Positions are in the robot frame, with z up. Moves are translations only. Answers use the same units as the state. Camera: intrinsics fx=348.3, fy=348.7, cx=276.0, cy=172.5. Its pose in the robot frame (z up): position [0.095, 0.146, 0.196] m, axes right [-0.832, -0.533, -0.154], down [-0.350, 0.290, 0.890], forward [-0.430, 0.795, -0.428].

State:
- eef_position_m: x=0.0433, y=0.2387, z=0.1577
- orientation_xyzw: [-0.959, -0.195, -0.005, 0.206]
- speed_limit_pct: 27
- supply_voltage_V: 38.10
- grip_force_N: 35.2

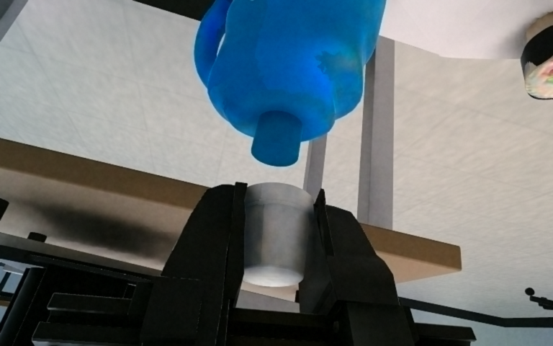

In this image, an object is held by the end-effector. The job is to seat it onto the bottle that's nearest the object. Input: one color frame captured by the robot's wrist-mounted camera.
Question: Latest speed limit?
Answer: 27%

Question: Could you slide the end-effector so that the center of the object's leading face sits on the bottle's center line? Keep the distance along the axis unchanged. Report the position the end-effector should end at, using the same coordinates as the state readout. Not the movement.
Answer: x=0.0484, y=0.2351, z=0.1577
